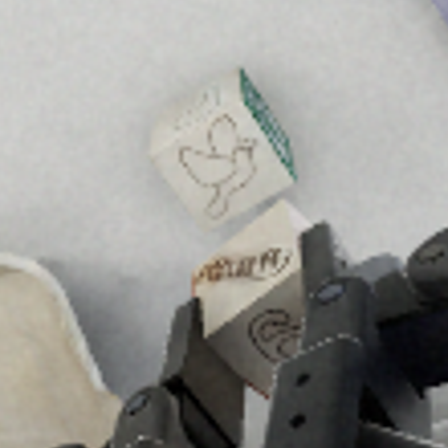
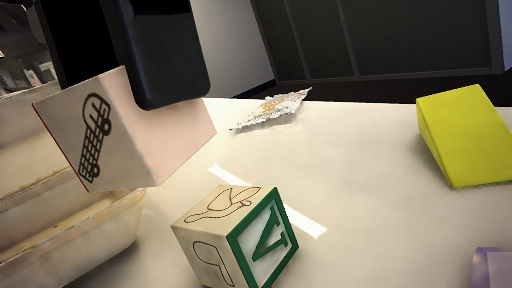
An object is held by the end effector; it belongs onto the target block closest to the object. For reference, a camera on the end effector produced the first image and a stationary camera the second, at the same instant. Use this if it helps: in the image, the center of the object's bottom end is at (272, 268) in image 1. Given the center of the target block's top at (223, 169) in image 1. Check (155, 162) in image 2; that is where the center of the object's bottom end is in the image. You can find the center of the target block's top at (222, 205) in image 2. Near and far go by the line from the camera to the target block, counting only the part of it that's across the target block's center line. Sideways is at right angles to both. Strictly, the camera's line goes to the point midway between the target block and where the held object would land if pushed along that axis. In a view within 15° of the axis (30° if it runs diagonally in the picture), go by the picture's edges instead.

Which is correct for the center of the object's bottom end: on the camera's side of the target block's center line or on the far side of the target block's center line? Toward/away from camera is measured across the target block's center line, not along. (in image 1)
Far side
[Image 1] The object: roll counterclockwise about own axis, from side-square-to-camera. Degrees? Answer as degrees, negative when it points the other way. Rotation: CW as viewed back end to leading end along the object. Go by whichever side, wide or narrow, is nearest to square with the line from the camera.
31
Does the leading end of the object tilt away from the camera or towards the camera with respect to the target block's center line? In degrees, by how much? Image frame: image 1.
3° towards
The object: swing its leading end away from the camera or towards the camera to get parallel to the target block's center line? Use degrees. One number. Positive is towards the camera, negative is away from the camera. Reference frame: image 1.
-3
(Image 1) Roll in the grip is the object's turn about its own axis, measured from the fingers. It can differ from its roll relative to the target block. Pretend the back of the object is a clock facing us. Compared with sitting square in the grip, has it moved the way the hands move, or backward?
It has moved backward, 8°.
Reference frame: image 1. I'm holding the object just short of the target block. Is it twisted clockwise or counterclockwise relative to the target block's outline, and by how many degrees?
Counterclockwise, 10 degrees.
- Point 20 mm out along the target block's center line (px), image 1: (225, 202)
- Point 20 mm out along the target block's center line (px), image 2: (202, 159)
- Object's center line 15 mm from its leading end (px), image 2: (131, 118)
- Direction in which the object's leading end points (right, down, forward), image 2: [0.36, 0.86, 0.36]
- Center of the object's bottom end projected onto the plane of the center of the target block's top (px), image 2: (192, 238)
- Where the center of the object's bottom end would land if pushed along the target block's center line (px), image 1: (264, 214)
